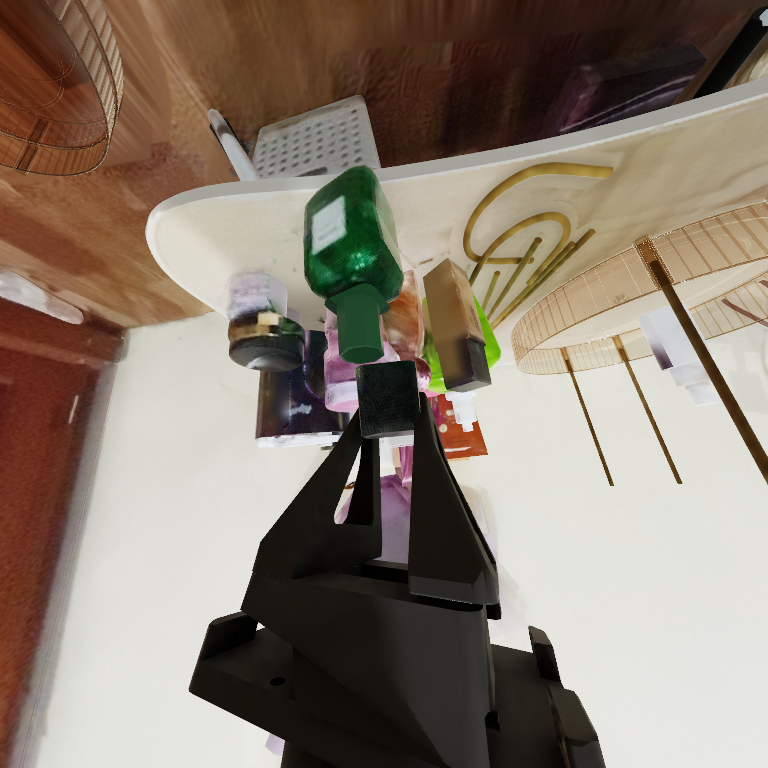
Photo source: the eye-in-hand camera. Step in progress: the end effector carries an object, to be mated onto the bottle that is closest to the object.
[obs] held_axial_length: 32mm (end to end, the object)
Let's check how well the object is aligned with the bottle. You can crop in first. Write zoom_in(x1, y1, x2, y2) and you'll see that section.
zoom_in(330, 310, 480, 460)
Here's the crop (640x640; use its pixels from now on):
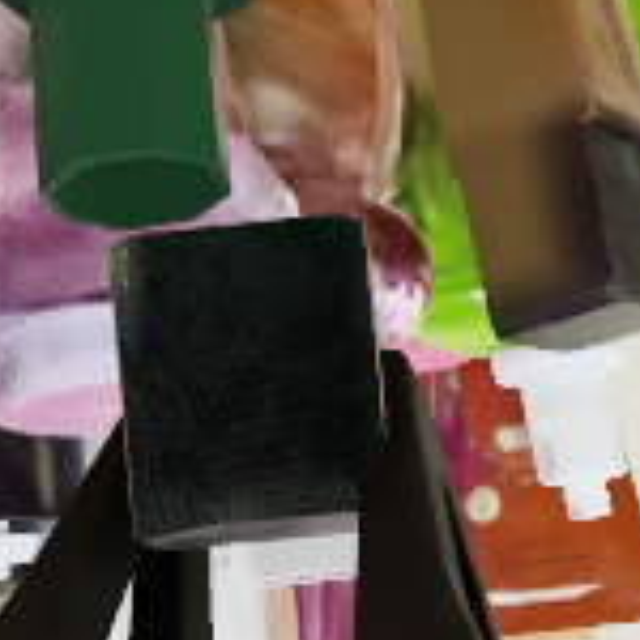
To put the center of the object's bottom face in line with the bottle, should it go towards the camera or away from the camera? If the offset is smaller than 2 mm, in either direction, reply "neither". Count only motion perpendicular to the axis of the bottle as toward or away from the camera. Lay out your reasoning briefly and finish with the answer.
Leading end at [240, 269], bottle at [138, 194]
Gap along the axis ≈ 9.4 mm
Pushed straight on, it lands at [232, 199]
Its miss has a component of 13.7 px away from the camera
Scale that way ≈ 3.29 px/mm
Offset = 13.7 / 3.29 = 4.2 mm
So: Towards
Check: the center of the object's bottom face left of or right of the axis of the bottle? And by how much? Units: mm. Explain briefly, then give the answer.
Leading end at [240, 269], bottle at [138, 194]
Gap along the axis ≈ 9.4 mm
Pushed straight on, it lands at [232, 199]
Its miss has a component of 93.8 px right
Scale that way ≈ 8.05 px/mm
Offset = 93.8 / 8.05 = 11.7 mm
So: 11.7 mm right
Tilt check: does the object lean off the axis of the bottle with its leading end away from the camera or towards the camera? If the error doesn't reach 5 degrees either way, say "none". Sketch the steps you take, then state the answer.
If it were straight, the object would be seen about 71° from end-on
It's seen about 70° from end-on
Its tail end leans 71 - 70 = 1° towards the camera, so its leading end points away from the camera
So: none
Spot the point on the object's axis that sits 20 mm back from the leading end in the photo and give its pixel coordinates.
[255, 427]
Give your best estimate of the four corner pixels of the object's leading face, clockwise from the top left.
[98, 237], [371, 209], [355, 294], [137, 316]
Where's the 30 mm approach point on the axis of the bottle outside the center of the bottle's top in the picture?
[157, 436]
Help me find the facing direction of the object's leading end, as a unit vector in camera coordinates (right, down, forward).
[-0.09, -0.95, 0.30]
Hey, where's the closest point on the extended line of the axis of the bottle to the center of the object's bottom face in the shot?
[143, 266]
